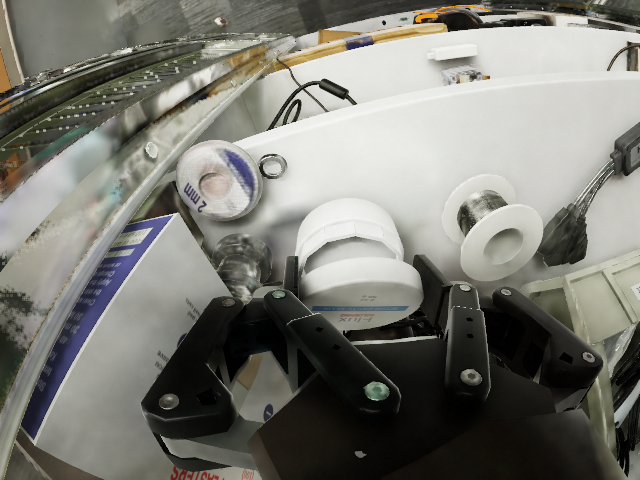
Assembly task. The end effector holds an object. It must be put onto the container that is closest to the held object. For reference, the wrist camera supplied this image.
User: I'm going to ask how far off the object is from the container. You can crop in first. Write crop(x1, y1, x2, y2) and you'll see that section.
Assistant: crop(260, 180, 490, 410)
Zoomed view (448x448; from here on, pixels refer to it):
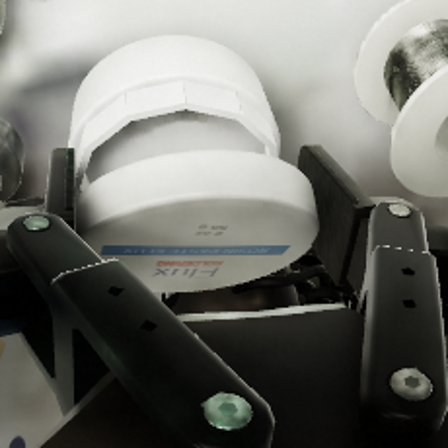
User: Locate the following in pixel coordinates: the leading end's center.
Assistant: [192, 210]
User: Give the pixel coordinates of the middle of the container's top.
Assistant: [178, 186]
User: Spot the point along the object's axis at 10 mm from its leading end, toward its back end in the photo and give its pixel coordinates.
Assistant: [195, 245]
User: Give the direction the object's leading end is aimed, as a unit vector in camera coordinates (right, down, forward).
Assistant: [-0.04, -0.82, 0.57]
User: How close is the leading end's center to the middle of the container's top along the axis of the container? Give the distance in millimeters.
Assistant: 9.0 mm
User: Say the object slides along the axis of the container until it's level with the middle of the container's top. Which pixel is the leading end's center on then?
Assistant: [188, 186]
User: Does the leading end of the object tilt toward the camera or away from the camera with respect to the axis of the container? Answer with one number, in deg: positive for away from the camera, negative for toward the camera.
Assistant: -16.5
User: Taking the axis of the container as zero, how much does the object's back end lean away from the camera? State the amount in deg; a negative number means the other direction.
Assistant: 16.5
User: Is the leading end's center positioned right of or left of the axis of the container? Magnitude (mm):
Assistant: right, 2.7 mm
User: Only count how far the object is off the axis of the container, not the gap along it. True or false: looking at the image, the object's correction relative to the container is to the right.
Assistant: False
